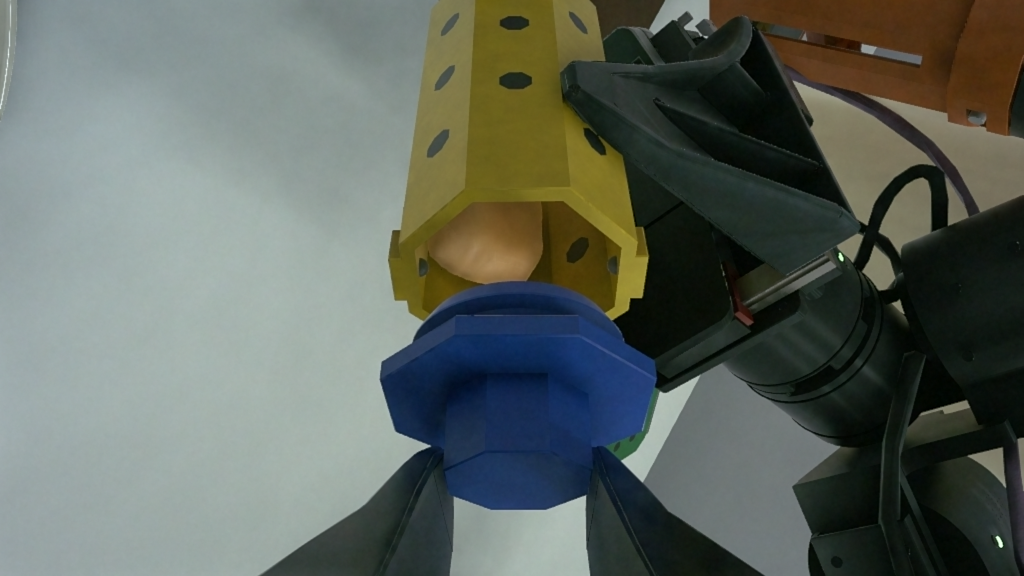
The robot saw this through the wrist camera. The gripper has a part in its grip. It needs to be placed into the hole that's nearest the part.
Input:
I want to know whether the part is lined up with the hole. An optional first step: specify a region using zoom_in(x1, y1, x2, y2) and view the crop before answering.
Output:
zoom_in(260, 136, 700, 576)
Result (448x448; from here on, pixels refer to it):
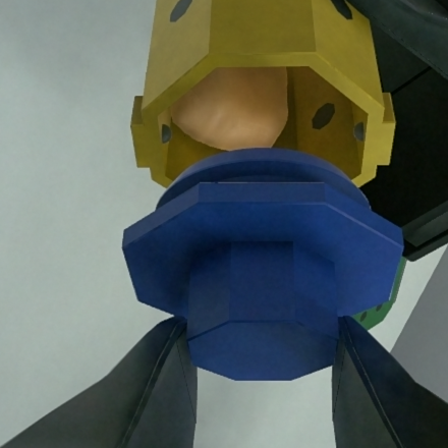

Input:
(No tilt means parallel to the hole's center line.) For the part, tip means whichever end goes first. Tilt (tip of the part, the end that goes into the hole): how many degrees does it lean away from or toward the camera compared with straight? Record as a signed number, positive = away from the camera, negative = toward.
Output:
-8°
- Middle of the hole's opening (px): (262, 145)
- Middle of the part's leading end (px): (262, 203)
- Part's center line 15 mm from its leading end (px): (262, 276)
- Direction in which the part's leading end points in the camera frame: [0.00, -0.80, 0.60]
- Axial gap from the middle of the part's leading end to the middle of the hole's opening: 0.0153 m
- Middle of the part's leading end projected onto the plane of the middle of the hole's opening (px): (261, 145)
